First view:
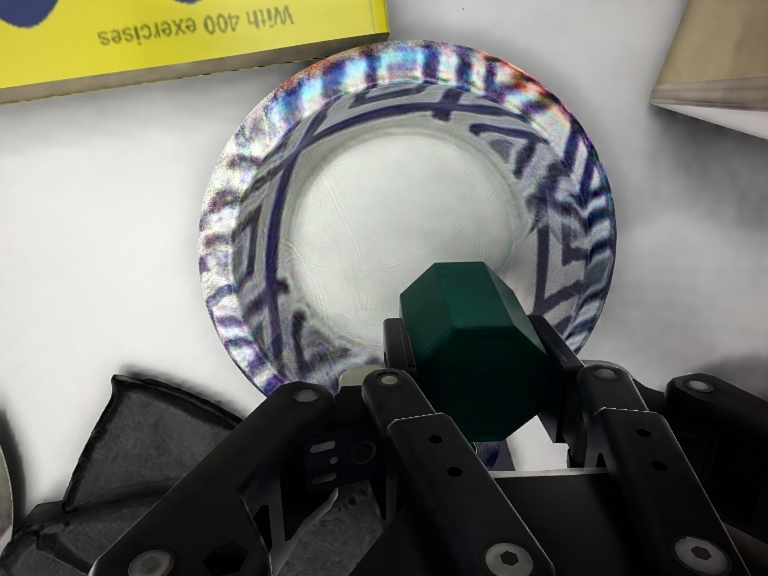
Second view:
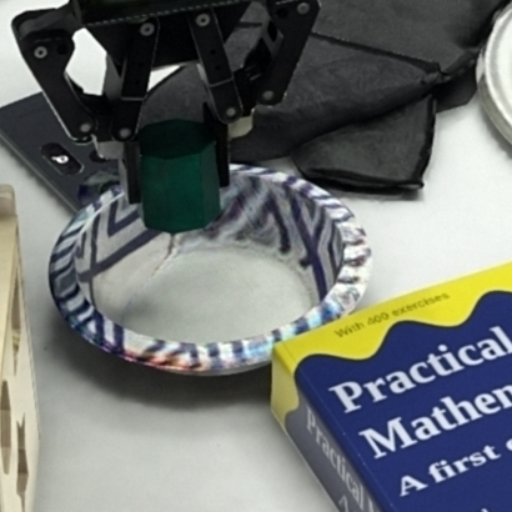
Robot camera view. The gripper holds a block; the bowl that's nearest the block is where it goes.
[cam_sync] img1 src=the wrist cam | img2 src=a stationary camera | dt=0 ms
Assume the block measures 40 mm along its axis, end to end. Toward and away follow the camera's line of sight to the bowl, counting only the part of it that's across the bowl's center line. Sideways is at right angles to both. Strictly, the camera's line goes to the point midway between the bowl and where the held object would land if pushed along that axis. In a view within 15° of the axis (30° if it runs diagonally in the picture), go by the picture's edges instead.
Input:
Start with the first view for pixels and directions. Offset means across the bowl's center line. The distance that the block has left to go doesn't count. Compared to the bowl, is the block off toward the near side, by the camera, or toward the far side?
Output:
Toward the far side, 11.9 mm.
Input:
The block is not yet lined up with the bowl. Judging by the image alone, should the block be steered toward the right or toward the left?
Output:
Toward the left
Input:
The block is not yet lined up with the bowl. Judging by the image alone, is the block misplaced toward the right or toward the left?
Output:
Toward the right
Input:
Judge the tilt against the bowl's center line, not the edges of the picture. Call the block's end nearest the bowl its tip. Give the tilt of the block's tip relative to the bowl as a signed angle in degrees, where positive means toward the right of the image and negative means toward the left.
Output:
+4°
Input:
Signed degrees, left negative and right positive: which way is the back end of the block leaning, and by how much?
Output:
-4°
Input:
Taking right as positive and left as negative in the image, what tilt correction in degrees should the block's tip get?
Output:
-4°
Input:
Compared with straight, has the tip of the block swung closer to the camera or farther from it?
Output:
closer
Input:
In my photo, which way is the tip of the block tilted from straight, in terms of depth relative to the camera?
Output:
Toward the camera
